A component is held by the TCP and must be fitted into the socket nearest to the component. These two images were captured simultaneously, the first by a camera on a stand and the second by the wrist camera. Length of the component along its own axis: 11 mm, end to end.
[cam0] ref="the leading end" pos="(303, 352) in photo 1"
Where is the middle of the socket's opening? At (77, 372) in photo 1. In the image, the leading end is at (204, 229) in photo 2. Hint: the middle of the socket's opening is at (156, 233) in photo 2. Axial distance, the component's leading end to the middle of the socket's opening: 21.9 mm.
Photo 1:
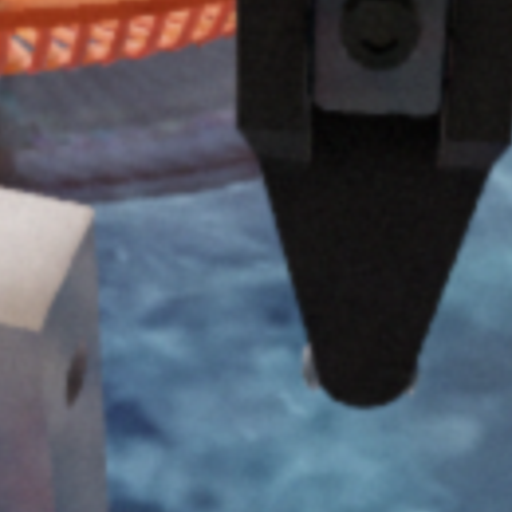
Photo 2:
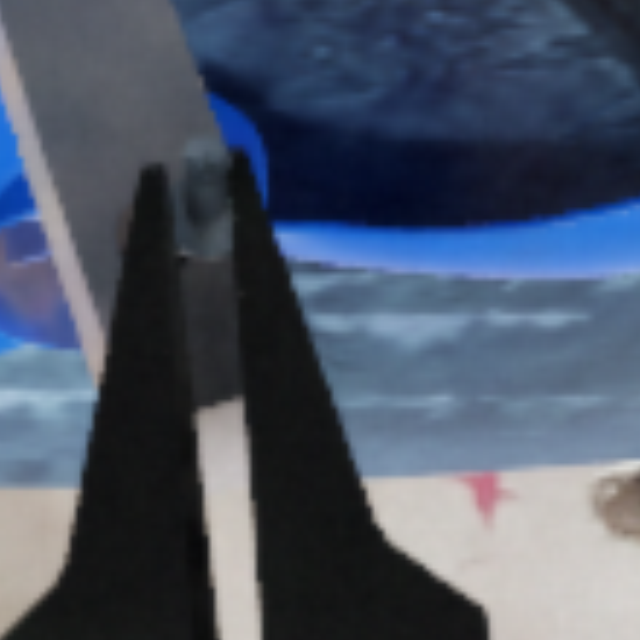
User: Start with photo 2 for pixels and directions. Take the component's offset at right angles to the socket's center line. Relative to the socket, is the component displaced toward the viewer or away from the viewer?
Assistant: Toward the viewer
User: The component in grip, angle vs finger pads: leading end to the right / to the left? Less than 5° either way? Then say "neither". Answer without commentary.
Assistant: Left
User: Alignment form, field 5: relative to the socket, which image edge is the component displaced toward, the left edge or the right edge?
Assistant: Right edge
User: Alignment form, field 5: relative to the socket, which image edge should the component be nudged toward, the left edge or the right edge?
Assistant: Left edge
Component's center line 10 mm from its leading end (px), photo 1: (409, 377)
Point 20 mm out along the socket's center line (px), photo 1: (277, 414)
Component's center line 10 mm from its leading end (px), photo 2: (207, 159)
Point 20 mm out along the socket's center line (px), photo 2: (154, 117)
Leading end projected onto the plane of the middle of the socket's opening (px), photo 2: (201, 345)
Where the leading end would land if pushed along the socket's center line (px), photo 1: (71, 303)
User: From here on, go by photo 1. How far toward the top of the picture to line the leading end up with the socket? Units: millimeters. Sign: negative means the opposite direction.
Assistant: -6.2
